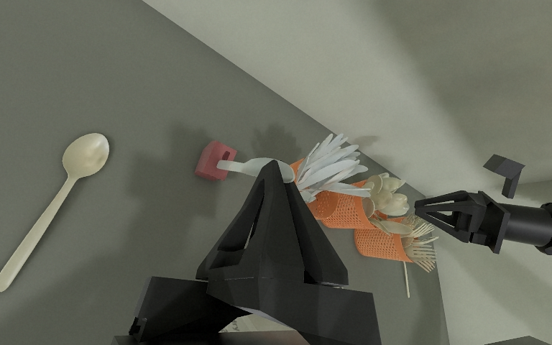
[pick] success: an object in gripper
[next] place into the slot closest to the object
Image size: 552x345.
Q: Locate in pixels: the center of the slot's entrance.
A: [225, 156]

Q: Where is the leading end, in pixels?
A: [218, 164]

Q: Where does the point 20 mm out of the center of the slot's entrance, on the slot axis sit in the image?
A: [230, 157]

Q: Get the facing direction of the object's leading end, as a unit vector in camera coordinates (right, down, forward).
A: [-0.51, -0.08, 0.86]

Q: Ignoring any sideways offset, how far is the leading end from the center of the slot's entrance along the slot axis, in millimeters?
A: Can't tell exactly from this far: roughly 0 to 7 mm. A closer look would settle it.

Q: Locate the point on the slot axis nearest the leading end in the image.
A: [226, 156]

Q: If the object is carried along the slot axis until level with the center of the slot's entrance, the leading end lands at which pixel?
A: [217, 164]

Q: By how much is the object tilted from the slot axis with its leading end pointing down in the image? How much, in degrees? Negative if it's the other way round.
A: 1

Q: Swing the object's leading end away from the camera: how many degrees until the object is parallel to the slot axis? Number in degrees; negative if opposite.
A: 0

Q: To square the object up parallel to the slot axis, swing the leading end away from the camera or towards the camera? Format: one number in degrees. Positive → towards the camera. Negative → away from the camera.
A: 0

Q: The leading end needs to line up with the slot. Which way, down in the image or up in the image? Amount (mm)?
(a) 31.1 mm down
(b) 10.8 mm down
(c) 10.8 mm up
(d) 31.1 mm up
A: c

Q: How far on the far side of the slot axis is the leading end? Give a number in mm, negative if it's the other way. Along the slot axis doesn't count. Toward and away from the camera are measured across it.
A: -8.5
